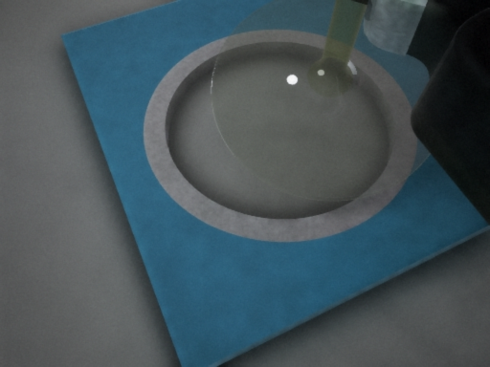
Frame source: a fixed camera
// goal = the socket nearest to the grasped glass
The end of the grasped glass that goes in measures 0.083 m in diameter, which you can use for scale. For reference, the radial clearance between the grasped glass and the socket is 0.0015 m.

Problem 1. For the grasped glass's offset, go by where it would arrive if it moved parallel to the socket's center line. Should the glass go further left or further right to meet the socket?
left

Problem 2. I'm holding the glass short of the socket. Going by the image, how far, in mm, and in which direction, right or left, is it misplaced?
15.8 mm, right

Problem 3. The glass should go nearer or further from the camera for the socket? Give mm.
Nearer, 5.4 mm.

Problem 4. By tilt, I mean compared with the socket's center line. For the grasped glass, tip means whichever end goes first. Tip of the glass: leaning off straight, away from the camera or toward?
Away

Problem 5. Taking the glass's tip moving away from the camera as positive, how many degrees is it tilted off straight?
14.7°
